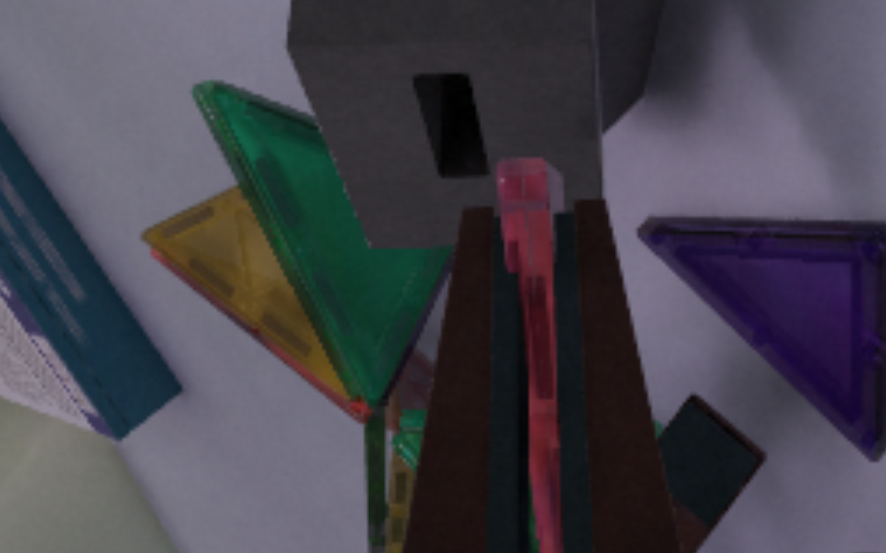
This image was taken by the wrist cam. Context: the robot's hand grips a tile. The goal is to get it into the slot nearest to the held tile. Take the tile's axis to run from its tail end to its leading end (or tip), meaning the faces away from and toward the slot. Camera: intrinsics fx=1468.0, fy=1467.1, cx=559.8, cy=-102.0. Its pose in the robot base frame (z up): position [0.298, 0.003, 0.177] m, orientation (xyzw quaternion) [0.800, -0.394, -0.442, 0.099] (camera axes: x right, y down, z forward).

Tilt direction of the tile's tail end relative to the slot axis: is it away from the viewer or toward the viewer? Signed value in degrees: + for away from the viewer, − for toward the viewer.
-23

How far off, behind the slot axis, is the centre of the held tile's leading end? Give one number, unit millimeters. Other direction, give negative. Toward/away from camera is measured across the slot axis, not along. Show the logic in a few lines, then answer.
Leading end at (544, 175), slot at (453, 129)
Gap along the axis ≈ 9.8 mm
Pushed straight in, it lands at (544, 122)
Its miss has a component of 7.4 px toward the viewer
Scale that way ≈ 2.57 px/mm
Offset = 7.4 / 2.57 = 2.9 mm
=> -2.9

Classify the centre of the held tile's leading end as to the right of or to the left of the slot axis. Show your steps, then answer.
Leading end at (544, 175), slot at (453, 129)
Gap along the axis ≈ 9.8 mm
Pushed straight in, it lands at (544, 122)
Its miss has a component of 90.9 px to the right
Scale that way ≈ 5.85 px/mm
Offset = 90.9 / 5.85 = 15.5 mm
=> Right

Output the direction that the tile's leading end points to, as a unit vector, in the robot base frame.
[-0.37, 0.53, -0.76]

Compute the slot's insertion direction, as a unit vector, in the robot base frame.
[0.00, 0.67, -0.75]

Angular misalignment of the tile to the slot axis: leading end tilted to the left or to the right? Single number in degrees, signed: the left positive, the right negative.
0

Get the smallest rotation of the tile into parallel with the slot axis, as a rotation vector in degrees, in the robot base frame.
[6, -16, -15]
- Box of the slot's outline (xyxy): [410, 73, 490, 177]
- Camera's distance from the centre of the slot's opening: 25.6 cm
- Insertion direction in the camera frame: [-0.01, -0.82, 0.57]
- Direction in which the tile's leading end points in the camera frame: [-0.02, -0.54, 0.84]
